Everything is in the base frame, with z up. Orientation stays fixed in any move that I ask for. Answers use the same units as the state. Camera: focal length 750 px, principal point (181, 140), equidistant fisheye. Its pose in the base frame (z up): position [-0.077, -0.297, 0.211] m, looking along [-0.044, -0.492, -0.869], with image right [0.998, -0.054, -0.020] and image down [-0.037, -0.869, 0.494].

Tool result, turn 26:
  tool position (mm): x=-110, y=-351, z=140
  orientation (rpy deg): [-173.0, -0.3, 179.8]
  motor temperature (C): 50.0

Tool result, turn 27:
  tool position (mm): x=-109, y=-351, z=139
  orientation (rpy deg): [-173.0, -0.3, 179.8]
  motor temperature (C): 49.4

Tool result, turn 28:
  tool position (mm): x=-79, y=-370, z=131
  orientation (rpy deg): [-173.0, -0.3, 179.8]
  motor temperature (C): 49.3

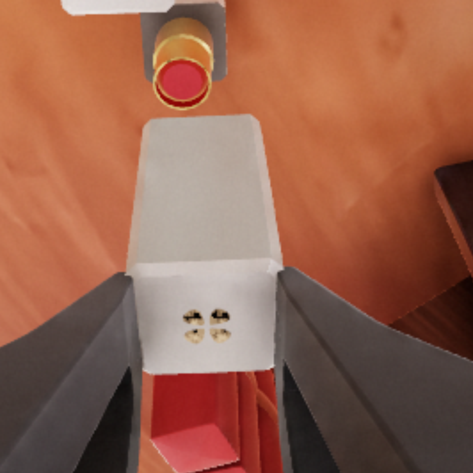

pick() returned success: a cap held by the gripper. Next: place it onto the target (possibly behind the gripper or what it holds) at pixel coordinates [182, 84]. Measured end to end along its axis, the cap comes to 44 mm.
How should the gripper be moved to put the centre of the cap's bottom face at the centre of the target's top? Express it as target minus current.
x=-5, y=2, z=-32
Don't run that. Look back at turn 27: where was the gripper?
x=-109, y=-351, z=139
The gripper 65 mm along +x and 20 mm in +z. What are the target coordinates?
x=-14, y=-370, z=151
